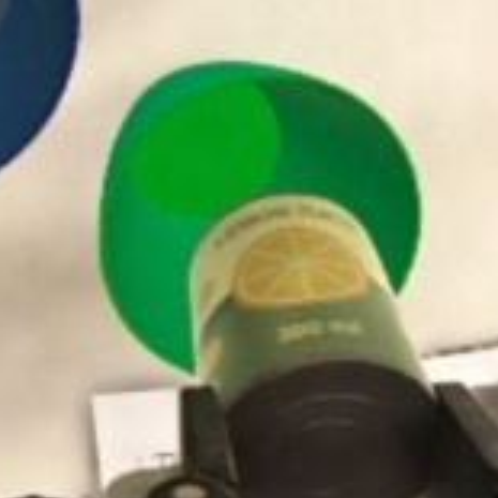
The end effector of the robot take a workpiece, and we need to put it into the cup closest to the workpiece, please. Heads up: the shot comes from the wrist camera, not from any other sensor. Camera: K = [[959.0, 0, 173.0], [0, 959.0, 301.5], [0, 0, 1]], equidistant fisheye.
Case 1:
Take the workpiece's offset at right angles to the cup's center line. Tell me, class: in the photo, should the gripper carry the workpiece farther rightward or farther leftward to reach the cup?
It should carry it farther leftward.
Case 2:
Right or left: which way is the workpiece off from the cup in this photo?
It's off to the right.
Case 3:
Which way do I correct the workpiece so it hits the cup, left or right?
left
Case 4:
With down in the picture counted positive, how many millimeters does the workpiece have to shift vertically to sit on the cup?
-5.2 mm
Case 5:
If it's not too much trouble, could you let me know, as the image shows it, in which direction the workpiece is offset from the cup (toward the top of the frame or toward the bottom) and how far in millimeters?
Toward the bottom of the frame, 5.2 mm
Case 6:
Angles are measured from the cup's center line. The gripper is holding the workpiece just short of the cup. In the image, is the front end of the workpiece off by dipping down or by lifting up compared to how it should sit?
up
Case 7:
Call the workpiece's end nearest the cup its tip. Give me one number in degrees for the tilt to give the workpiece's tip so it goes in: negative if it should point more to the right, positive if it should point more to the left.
+7.0°
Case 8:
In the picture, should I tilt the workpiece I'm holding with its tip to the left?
Yes
